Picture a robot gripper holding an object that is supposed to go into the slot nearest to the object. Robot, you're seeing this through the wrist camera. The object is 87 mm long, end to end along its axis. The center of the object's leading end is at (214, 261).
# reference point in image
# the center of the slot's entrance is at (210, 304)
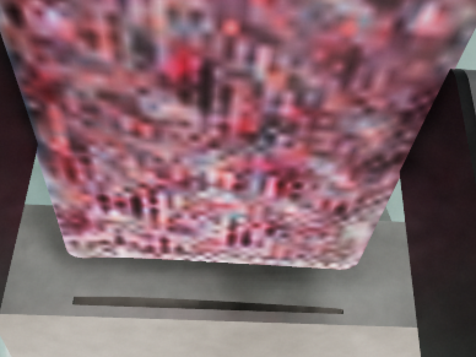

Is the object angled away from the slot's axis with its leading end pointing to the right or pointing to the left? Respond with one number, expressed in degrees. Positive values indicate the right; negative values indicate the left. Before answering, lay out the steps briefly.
Leading end at (214, 261)
50 mm back along its center line: (228, 66)
If it were straight, that would be at (226, 42)
The difference has a component of 2.7 px to the right
At about 7.68 px/mm, that's 2.7 / 7.68 = 0.4 mm
Its rear end leans asin(0.4 / 50) = 0° that way
Final answer: 0
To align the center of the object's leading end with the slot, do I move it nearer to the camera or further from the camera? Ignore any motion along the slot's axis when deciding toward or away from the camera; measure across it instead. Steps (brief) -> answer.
Leading end at (214, 261), slot at (210, 304)
Gap along the axis ≈ 12.2 mm
Pushed straight in, it lands at (213, 293)
Its miss has a component of 11.0 px further from the camera
Scale that way ≈ 3.97 px/mm
Offset = 11.0 / 3.97 = 2.8 mm
Final answer: Nearer
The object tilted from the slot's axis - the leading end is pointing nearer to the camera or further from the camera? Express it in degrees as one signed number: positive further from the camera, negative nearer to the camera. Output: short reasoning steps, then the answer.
Leading end at (214, 261)
50 mm back along its center line: (228, 66)
If it were straight, that would be at (226, 42)
The difference has a component of 21.7 px nearer to the camera
At about 4.56 px/mm, that's 21.7 / 4.56 = 4.8 mm
Its rear end leans asin(4.8 / 50) = 6° that way, so its leading end points further from the camera
Final answer: 6
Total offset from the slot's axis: 2.8 mm
